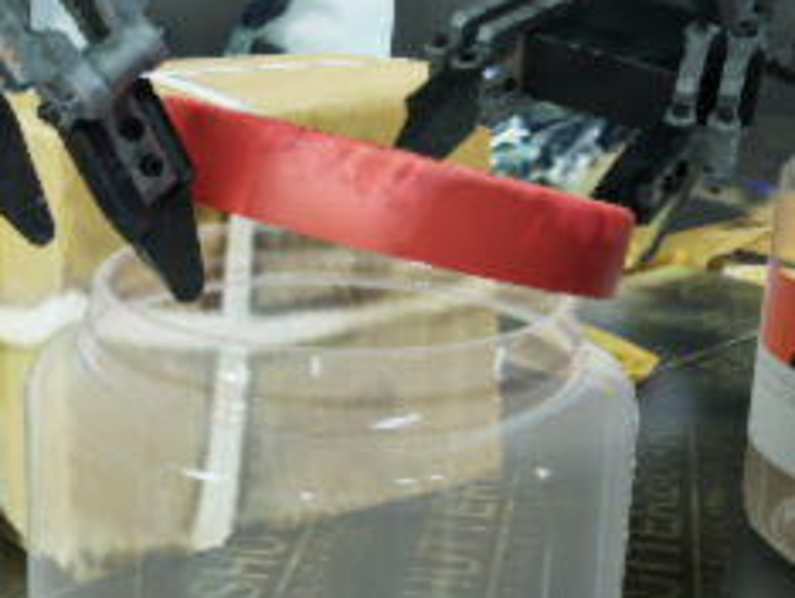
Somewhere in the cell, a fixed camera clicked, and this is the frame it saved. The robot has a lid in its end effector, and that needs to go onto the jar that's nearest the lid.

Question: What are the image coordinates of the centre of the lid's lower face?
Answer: (378, 236)
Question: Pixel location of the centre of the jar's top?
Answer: (336, 277)
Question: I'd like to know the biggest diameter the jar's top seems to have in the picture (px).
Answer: 484 px
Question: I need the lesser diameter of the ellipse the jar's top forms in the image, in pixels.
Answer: 133 px
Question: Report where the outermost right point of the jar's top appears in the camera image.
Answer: (577, 286)
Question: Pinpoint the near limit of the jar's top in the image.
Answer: (330, 353)
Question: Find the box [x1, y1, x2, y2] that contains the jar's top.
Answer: [93, 219, 576, 353]
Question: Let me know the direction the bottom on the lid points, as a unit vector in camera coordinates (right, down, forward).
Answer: [-0.24, 0.96, 0.12]
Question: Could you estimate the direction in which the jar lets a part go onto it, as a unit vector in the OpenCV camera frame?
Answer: [-0.04, 0.95, 0.31]
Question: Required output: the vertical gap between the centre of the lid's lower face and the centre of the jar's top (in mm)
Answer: 21.1 mm
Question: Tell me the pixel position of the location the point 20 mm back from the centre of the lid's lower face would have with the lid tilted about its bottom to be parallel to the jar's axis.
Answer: (381, 161)
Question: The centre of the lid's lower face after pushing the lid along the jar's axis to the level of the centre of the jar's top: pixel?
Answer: (374, 312)
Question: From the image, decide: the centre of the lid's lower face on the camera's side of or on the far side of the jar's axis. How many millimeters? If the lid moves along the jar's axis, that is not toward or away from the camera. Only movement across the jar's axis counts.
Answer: Unclear from this view: probably between 43.0 mm to the camera's side and 28.0 mm to the camera's side. A closer look or another angle would help.
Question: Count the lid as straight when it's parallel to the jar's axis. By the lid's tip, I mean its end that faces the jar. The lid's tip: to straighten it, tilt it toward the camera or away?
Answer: Away, by 11°.
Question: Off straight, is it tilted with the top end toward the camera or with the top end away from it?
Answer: Top away
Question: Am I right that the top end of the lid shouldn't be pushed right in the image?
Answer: Yes
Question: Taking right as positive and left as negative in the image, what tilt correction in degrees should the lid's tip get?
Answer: 12°
